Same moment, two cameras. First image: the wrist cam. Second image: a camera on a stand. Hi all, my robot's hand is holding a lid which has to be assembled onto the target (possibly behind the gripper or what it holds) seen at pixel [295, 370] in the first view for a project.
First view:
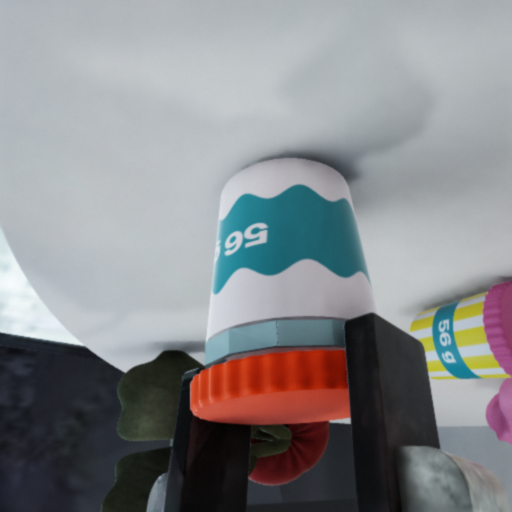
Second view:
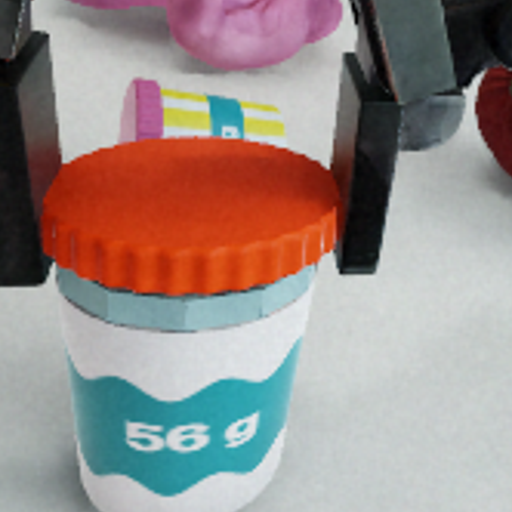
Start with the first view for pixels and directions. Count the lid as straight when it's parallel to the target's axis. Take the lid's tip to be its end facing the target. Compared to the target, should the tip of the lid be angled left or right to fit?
Right.
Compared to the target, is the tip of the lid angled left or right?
Left.
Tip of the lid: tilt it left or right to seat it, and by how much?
Right by 2°
